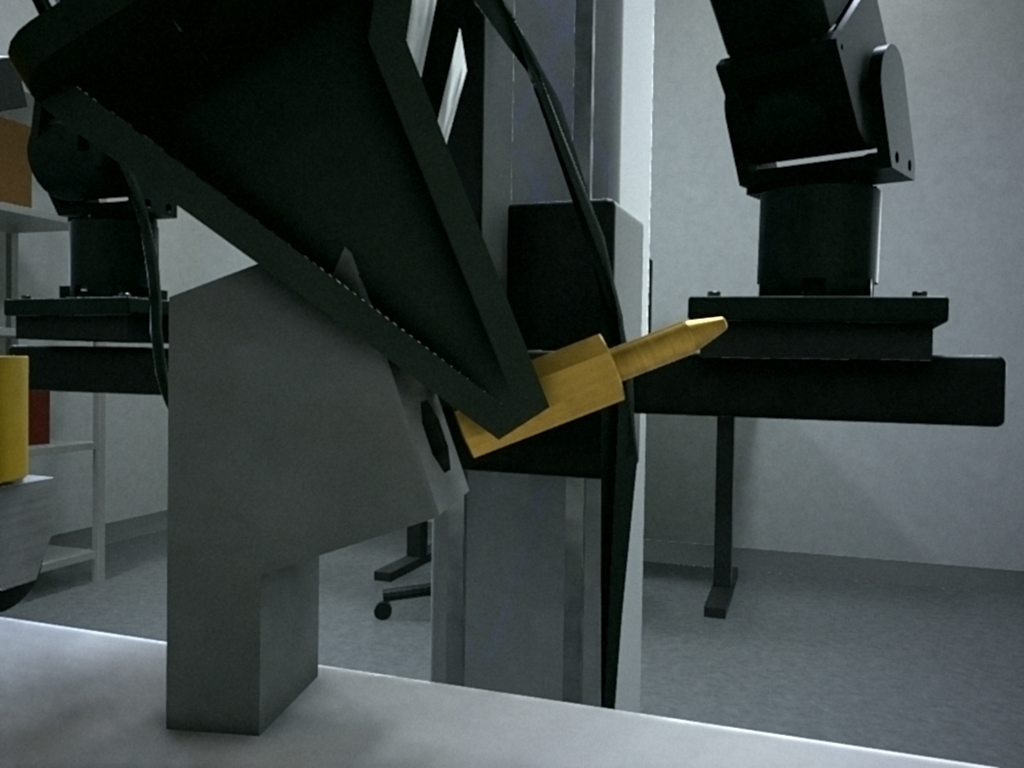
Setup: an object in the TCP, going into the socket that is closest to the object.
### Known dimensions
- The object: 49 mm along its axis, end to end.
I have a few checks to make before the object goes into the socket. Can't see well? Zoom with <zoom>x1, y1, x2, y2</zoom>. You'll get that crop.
<zoom>350, 190, 680, 520</zoom>
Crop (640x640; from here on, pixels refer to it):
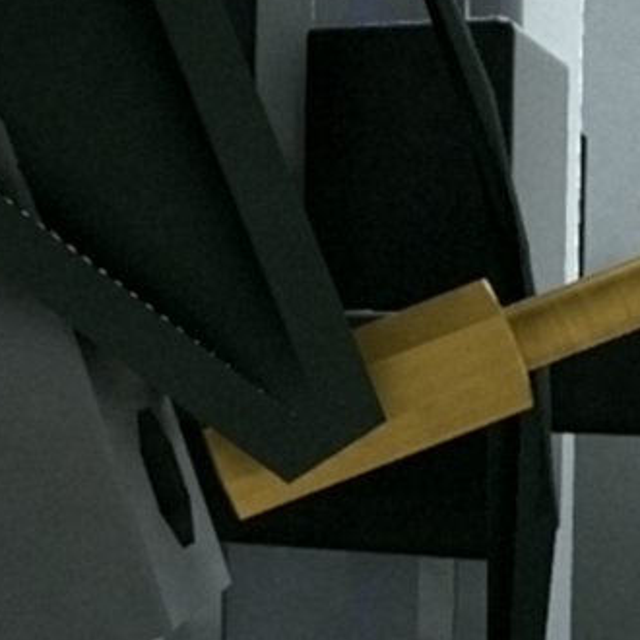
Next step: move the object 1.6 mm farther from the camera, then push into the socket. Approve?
Not yet. Swing the object's tail end 2 degrees down in the image and 8 degrees closer to the camera, pivoting on its leading end. Then make that move, and guide it straight in.
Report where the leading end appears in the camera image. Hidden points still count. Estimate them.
(215, 456)
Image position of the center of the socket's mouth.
(166, 477)
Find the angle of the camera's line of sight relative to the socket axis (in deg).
77 degrees
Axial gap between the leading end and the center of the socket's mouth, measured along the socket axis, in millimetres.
5.2 mm
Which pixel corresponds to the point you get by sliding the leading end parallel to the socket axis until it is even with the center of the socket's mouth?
(161, 474)
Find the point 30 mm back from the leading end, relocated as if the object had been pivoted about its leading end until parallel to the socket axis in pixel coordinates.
(535, 347)
